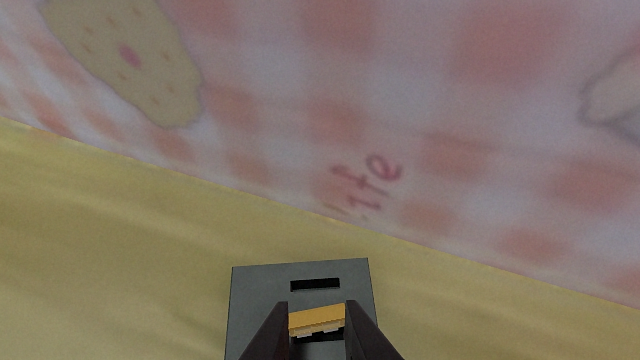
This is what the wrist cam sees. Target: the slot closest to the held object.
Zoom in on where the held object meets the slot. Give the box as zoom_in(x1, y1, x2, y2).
zoom_in(260, 260, 360, 360)
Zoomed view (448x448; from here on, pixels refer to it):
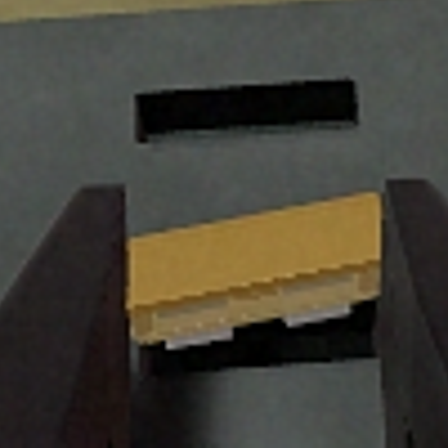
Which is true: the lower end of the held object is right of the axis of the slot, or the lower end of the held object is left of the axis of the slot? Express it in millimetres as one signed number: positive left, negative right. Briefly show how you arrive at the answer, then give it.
Leading end at (258, 328), slot at (259, 337)
Gap along the axis ≈ 6.6 mm
Pushed straight in, it lands at (261, 347)
Its miss has a component of 1.9 px right
Scale that way ≈ 12.73 px/mm
Offset = 1.9 / 12.73 = 0.1 mm
So: -0.1
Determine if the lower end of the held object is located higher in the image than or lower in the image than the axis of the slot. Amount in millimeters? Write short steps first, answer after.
Leading end at (258, 328), slot at (259, 337)
Gap along the axis ≈ 6.6 mm
Pushed straight in, it lands at (261, 347)
Its miss has a component of 9.8 px down in the image
Scale that way ≈ 13.62 px/mm
Offset = 9.8 / 13.62 = 0.7 mm
So: 0.7 mm lower
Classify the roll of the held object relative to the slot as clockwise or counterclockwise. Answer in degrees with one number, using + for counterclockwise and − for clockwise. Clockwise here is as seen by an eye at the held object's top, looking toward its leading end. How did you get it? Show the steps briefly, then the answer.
Across its leading end, its midline runs from (167, 346) to (349, 310)
Matched to the slot, that would run from (166, 334) to (350, 321)
So it's rolled about 7° counterclockwise
So: 7
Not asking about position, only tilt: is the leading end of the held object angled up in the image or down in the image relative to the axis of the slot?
down
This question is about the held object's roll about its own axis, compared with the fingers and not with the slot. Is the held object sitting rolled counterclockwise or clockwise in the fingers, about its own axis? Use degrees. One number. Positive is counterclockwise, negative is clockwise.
9
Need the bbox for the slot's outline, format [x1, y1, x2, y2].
[138, 299, 382, 376]
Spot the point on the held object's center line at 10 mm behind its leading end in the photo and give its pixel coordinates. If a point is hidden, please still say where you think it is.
(254, 286)
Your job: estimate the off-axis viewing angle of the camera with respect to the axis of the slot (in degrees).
12
